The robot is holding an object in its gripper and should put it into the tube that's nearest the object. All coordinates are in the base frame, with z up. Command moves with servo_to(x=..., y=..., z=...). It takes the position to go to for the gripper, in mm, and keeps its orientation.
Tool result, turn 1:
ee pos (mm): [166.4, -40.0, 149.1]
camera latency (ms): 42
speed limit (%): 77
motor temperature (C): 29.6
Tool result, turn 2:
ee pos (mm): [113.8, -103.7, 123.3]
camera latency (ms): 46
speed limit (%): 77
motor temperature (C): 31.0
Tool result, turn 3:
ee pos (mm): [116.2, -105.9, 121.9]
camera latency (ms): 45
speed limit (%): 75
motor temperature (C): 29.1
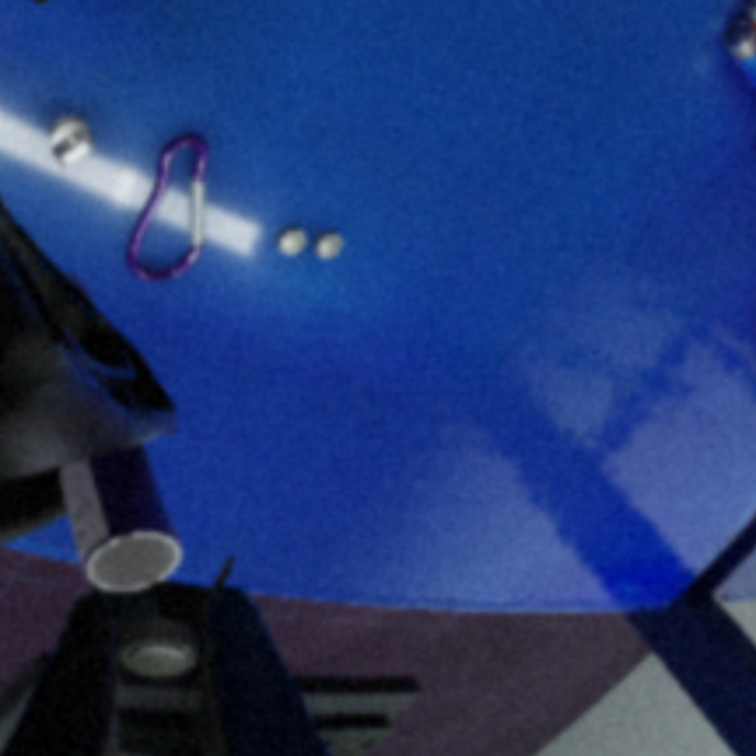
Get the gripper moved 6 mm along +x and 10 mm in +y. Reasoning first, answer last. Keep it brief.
Now at [116.2, -105.9, 121.9]
Move by [6.0, 10.0, 0.0]
x: 116.2 + 6.0 = 122.2
y: -105.9 + 10.0 = -95.9
z: 121.9 + 0.0 = 121.9
Answer: servo_to(x=122.2, y=-95.9, z=121.9)
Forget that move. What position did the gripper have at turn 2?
[113.8, -103.7, 123.3]
